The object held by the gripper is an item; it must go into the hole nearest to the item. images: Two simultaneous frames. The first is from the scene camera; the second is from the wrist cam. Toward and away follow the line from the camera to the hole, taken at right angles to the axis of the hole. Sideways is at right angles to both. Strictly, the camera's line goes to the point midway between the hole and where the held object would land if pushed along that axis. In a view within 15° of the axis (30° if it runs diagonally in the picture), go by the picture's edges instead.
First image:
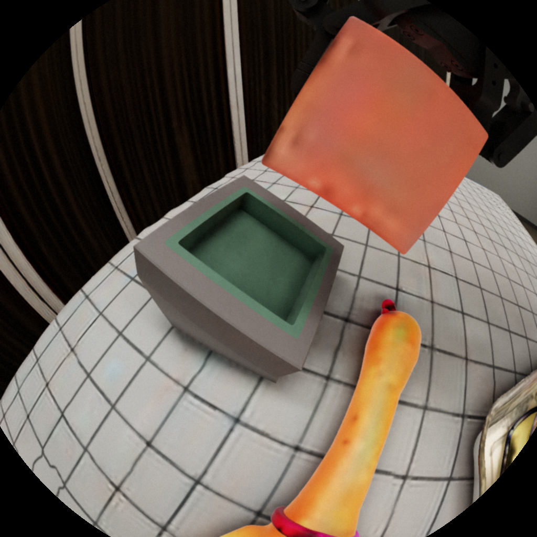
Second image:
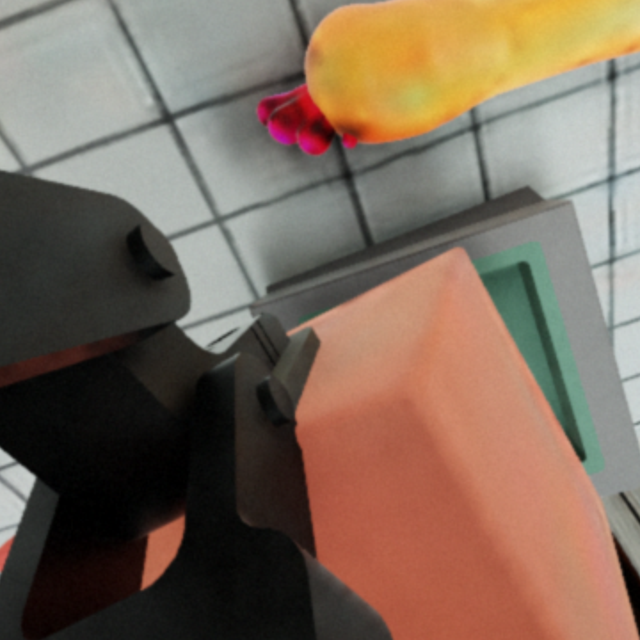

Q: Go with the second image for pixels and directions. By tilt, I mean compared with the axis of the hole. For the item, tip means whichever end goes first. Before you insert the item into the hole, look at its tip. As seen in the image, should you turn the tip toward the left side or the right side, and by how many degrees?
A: The left side, 13 degrees
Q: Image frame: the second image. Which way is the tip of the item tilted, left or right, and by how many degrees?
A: Right, 13 degrees
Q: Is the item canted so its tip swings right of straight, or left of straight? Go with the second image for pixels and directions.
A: Right
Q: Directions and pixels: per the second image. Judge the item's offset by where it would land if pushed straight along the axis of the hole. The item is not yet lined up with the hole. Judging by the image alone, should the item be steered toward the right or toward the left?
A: Toward the right
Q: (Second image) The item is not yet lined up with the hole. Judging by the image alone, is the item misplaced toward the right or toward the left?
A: Toward the left
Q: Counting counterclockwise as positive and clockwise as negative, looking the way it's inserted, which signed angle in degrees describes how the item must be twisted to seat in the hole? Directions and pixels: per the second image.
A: -11°
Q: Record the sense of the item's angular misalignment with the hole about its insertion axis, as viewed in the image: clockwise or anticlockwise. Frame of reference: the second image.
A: anticlockwise
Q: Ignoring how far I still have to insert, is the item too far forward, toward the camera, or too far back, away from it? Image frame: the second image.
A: It's too far forward.
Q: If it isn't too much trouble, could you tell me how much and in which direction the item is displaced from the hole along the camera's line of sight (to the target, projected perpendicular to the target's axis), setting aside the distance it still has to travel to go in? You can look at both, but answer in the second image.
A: 11.1 mm toward the camera
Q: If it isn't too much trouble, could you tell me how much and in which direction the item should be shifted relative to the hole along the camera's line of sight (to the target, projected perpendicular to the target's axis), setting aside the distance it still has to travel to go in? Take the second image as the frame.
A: 11.1 mm away from the camera
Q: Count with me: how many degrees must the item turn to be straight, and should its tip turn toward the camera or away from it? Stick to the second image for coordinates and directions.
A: 4 degrees, away from the camera.
